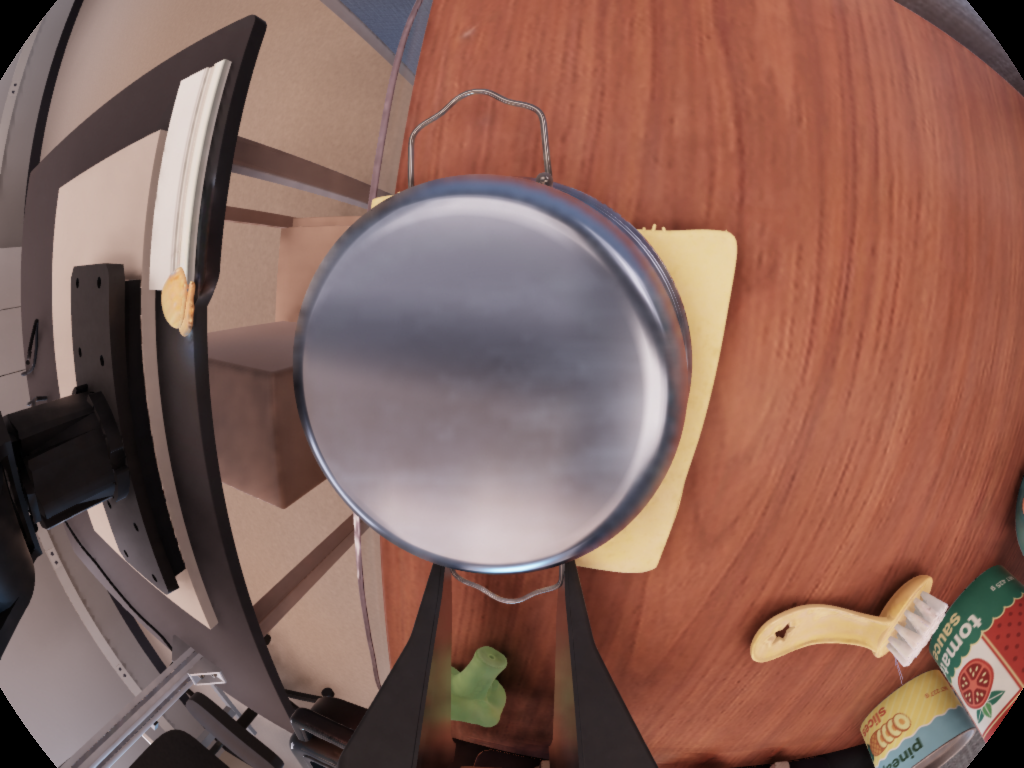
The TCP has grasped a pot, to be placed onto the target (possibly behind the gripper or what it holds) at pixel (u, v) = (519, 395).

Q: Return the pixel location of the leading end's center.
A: (496, 369)
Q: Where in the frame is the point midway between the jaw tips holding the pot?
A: (506, 559)
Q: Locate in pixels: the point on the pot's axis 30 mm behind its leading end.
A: (457, 400)
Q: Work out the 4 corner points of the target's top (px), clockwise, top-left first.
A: (370, 196), (739, 238), (655, 576), (355, 509)
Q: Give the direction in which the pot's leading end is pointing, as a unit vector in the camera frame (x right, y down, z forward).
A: [0.21, -0.23, 0.95]
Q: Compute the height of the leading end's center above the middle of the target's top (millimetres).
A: 3.9 mm
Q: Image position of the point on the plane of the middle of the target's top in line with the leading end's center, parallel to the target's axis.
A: (500, 366)
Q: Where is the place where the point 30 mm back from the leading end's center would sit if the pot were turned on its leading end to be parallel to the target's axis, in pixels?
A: (460, 397)
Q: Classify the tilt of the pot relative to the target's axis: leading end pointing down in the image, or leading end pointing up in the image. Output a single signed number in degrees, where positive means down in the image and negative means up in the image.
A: -1
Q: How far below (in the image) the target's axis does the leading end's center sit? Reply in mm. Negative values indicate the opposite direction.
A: -7.7
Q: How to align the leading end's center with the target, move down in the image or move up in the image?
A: Down
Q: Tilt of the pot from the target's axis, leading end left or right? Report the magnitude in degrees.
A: Right, 1 degree
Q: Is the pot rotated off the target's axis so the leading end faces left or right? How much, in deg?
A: Right, 1 degree
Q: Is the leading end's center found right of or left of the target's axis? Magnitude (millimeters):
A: Left, 5.3 mm
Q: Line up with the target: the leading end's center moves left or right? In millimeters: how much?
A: Right, 5.3 mm
